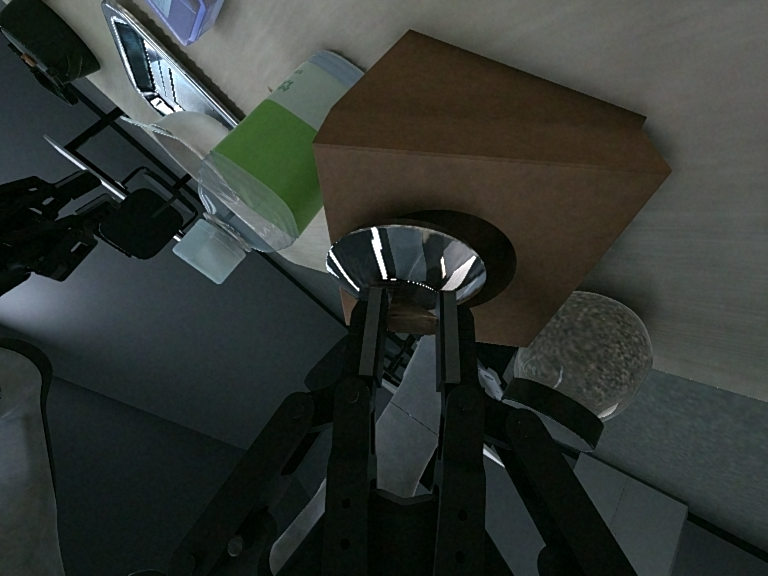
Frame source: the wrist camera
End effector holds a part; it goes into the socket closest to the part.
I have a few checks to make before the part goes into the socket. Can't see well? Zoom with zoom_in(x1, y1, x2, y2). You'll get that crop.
zoom_in(240, 70, 600, 430)
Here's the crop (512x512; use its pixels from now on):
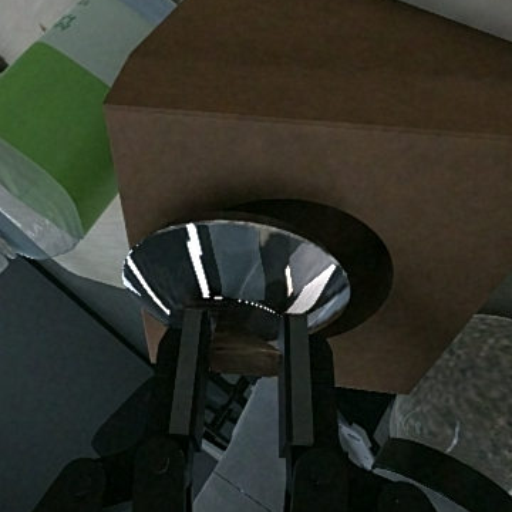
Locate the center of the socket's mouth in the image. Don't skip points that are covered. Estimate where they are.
(278, 284)
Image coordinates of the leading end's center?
(235, 277)
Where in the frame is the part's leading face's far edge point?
(234, 321)
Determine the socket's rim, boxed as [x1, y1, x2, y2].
[173, 199, 393, 343]
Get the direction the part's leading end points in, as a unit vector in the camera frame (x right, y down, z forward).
[0.13, -0.87, 0.47]
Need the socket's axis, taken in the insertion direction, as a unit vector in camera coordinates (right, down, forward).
[0.14, -0.79, 0.60]
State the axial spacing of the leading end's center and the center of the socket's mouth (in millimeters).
6.1
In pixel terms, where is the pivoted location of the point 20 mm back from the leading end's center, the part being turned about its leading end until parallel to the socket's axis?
(229, 321)
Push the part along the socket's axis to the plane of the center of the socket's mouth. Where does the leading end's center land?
(236, 264)
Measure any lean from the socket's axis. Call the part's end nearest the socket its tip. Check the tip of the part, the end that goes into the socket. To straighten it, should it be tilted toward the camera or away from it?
Away from it
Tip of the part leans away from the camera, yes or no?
No
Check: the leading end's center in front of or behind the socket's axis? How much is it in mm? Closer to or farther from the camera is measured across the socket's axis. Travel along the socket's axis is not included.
9.1 mm in front
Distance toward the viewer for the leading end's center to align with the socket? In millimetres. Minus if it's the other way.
-9.1
